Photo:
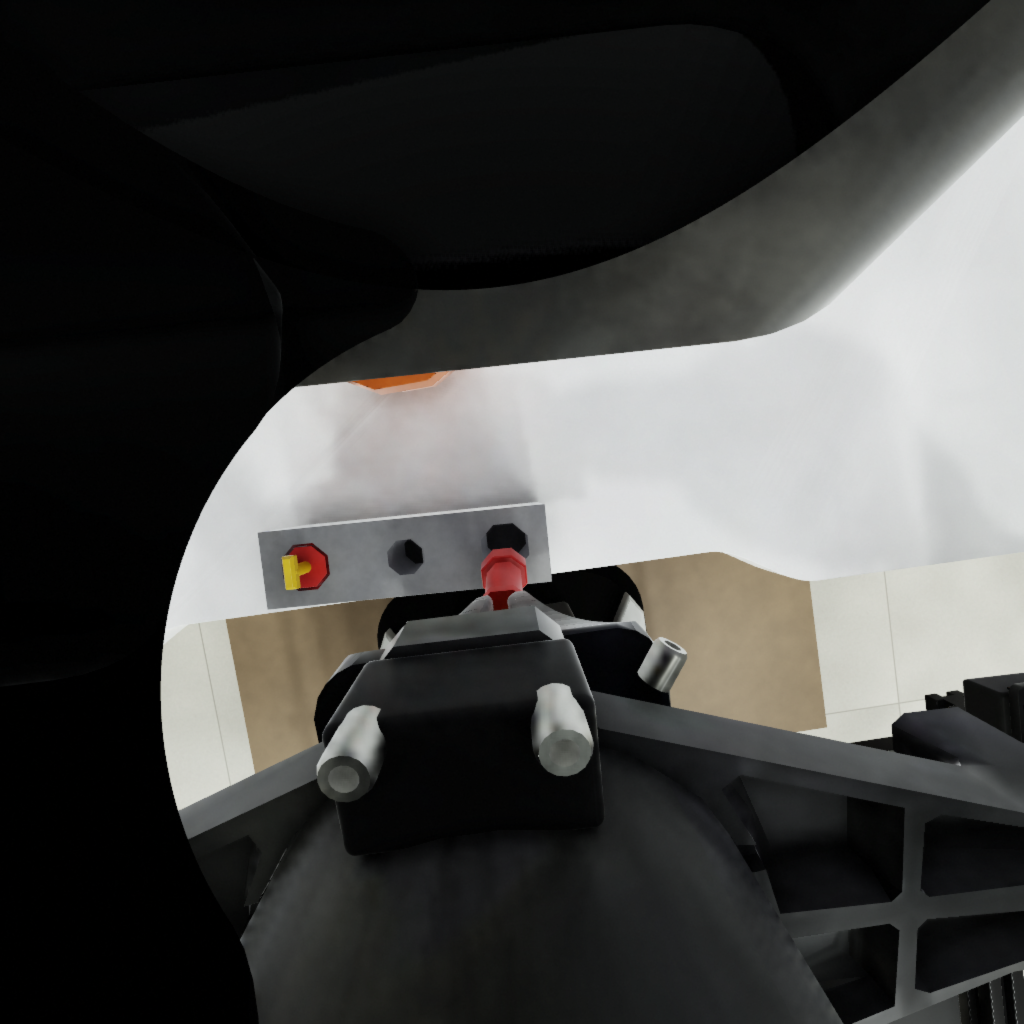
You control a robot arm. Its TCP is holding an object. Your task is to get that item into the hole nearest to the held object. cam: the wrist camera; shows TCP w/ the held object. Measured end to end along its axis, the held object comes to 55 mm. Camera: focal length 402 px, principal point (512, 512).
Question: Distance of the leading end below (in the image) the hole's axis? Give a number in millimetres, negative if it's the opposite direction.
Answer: 8.0
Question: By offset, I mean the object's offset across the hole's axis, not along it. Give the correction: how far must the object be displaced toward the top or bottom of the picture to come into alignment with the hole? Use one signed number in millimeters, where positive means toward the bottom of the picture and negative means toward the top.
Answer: -8.0 mm
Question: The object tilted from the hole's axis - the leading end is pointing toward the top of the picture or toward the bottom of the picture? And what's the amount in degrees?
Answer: Up, 13.4 deg
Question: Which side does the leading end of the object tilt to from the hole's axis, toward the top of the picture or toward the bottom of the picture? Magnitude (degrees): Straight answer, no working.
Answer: Up, 13.4 deg
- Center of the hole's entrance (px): (505, 547)
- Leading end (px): (504, 567)
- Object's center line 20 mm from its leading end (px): (504, 588)
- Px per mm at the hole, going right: 2.2
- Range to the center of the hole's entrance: 18.5 cm
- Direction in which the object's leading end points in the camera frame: [-0.02, -0.28, 0.96]
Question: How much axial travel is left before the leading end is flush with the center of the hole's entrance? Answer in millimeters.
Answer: Hard to tell from nearly end-on: roughly 1 to 21 mm. A look from the side would settle it.
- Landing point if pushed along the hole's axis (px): (504, 564)
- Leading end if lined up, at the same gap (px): (504, 549)
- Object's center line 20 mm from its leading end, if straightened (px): (503, 577)
